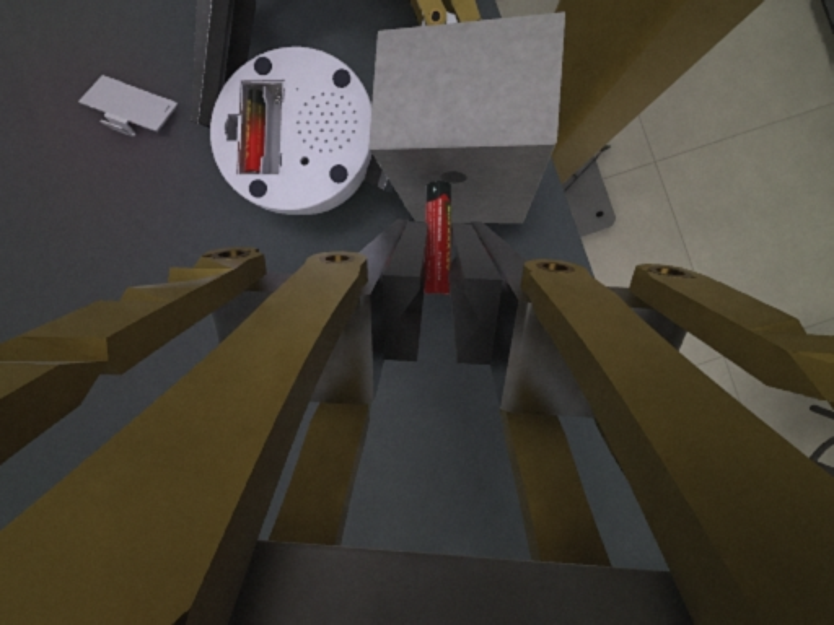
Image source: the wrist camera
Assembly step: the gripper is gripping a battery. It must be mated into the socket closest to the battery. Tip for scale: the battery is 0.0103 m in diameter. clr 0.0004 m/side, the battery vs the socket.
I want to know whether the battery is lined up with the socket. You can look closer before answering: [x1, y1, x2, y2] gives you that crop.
[350, 110, 520, 280]
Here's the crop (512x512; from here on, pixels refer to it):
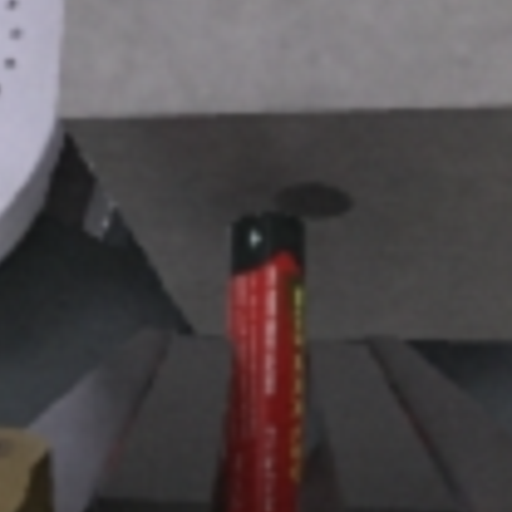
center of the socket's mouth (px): [312, 201]
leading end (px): [267, 217]
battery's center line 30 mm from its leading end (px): [263, 446]
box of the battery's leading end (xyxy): [228, 202, 306, 231]
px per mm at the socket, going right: 7.2
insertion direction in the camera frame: [0.07, -1.00, 0.03]
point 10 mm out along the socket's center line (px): [307, 273]
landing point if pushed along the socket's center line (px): [270, 174]
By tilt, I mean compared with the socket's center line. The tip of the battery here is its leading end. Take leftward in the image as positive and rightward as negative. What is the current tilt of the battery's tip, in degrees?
3.3°
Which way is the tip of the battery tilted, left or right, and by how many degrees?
Left, 3.3 degrees
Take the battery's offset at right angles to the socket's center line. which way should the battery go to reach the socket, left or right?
right
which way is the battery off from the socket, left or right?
left
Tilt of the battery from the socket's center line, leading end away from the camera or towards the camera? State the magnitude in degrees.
towards, 2.9°
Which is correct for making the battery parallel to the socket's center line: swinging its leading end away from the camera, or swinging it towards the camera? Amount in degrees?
away, 2.9°
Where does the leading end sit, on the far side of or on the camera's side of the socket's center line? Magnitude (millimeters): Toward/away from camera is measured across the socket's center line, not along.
camera's side, 7.7 mm
